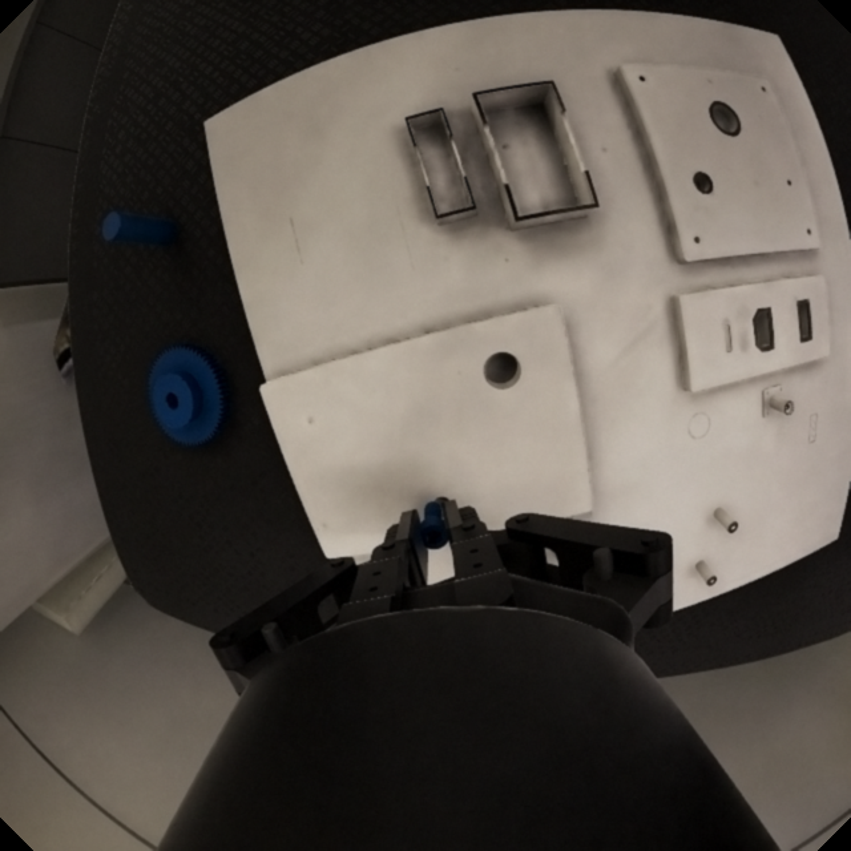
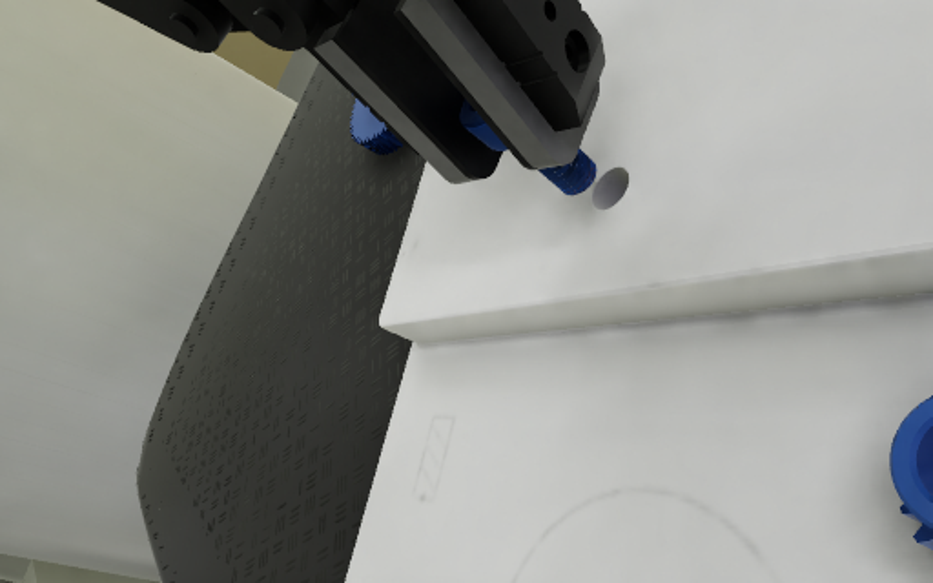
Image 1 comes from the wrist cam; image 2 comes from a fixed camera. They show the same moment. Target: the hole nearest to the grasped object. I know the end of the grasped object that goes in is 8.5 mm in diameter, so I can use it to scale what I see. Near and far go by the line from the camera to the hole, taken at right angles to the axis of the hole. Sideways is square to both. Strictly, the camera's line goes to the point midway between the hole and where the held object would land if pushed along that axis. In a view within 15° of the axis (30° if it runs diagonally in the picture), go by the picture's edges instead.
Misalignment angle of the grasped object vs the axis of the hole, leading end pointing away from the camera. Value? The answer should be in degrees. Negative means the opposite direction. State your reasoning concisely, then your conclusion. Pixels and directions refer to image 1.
If it were straight, the grasped object would be seen about 30° from end-on
It's seen about 27° from end-on
Its tail end leans 30 - 27 = 3° closer to the camera, so its leading end points farther from the camera
Answer: 3
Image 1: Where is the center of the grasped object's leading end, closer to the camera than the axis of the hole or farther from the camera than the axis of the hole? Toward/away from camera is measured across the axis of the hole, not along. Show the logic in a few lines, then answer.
Image 1: leading end at [432, 508], hole at [442, 505]
Image 2: leading end at [579, 178], hole at [609, 188]
Let g be the gap along the axis, d the offset away from image 1's camera, and s the offset to the right in image 1
s ≈ -4.2 mm
In image 1 it looks 2.6 mm out along the axis: 0.49 g + 0.87 d + 0.02 s = 2.6
In image 2 it looks 5.8 mm out along the axis: 0.79 g - 0.15 d - 0.59 s = 5.8
Solving: g = 4.3 mm, d = 0.6 mm
Answer: farther
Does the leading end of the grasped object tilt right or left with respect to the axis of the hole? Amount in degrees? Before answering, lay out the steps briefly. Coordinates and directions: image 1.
Leading end at [432, 508]
20 mm back along its center line: [434, 529]
If it were straight, that would be at [428, 530]
The difference has a component of 5.1 px right
At about 2.22 px/mm, that's 5.1 / 2.22 = 2.3 mm
Its tail end leans asin(2.3 / 20) = 7° that way, so its leading end points left
Answer: left, 7°
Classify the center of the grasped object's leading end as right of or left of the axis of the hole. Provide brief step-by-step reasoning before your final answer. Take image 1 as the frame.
Leading end at [432, 508], hole at [442, 505]
Gap along the axis ≈ 4.3 mm
Pushed straight in, it lands at [433, 504]
Its miss has a component of 8.4 px left
Scale that way ≈ 1.98 px/mm
Offset = 8.4 / 1.98 = 4.2 mm
Answer: left
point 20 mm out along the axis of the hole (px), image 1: [438, 525]
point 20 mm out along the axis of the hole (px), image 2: [536, 137]
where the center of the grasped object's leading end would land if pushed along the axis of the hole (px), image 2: [594, 188]
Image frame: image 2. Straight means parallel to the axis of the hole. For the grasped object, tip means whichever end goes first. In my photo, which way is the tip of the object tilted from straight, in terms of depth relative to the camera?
Away from the camera
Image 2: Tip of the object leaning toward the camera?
No
